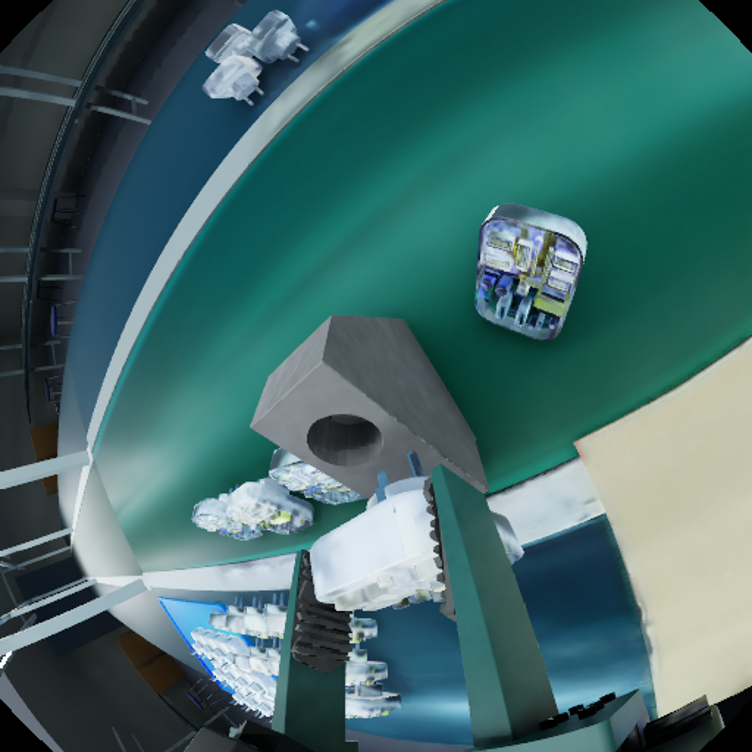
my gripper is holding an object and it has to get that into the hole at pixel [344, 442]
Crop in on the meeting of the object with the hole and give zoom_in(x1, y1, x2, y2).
zoom_in(250, 290, 580, 620)
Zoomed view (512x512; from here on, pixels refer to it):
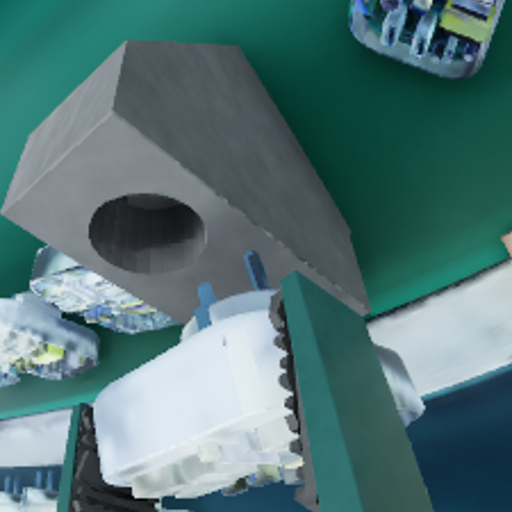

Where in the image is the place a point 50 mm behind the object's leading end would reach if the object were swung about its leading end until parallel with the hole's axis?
(237, 421)

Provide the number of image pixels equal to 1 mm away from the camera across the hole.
2.0

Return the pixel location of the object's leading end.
(226, 268)

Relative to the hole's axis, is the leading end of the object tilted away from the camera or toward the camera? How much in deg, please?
toward, 6°

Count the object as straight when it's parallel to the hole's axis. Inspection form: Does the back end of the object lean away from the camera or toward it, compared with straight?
The back end leans 6° away from the camera.

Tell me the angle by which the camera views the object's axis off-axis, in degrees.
58°

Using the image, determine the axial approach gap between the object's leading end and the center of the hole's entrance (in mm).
18.5 mm

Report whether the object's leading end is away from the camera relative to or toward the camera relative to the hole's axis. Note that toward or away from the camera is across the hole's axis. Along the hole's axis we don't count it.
toward

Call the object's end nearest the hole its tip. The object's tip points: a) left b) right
a

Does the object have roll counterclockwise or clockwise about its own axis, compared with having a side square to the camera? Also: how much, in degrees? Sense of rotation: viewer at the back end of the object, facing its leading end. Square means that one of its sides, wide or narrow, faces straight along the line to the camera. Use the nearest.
counterclockwise, 31°

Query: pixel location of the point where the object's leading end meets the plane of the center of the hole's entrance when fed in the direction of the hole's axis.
(223, 225)

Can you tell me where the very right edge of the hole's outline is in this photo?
(208, 237)

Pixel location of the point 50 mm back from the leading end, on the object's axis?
(274, 422)

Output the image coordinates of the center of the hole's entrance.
(147, 237)

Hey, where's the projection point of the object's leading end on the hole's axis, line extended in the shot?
(144, 280)
